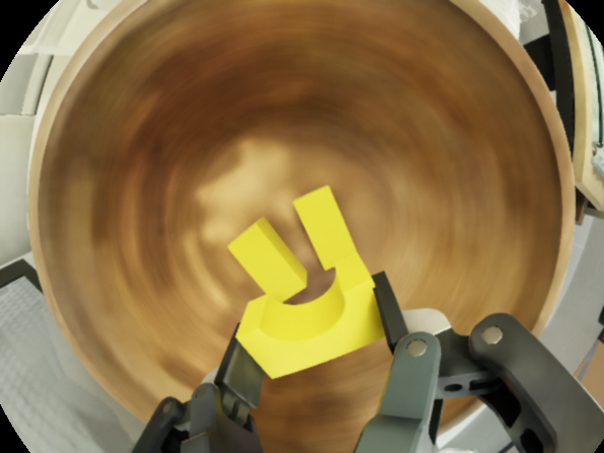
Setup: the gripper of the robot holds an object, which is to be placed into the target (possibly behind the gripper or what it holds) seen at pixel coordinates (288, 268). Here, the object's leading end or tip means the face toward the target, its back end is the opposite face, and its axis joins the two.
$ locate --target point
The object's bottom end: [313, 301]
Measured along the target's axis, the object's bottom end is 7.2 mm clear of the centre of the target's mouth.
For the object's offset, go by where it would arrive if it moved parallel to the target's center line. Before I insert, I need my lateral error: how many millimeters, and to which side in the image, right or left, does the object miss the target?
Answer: 14.1 mm, right
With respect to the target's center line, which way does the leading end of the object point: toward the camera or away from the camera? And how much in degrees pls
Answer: Toward, 1.0°
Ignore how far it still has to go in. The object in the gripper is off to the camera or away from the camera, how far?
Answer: Away from the camera, 14.2 mm.
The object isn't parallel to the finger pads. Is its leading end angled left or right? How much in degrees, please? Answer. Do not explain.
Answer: Left, 6.9°
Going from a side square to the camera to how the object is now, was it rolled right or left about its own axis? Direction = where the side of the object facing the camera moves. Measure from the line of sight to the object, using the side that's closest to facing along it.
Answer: Left
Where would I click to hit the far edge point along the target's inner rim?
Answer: [283, 412]
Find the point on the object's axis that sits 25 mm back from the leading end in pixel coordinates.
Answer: [315, 332]
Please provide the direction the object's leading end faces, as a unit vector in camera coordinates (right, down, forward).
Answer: [-0.03, -0.31, 0.95]
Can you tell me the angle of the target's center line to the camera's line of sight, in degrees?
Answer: 23.2°
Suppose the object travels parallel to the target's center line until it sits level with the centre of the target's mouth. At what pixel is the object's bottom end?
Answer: [313, 294]
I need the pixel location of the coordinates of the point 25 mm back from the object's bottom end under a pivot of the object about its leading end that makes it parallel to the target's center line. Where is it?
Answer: [314, 331]
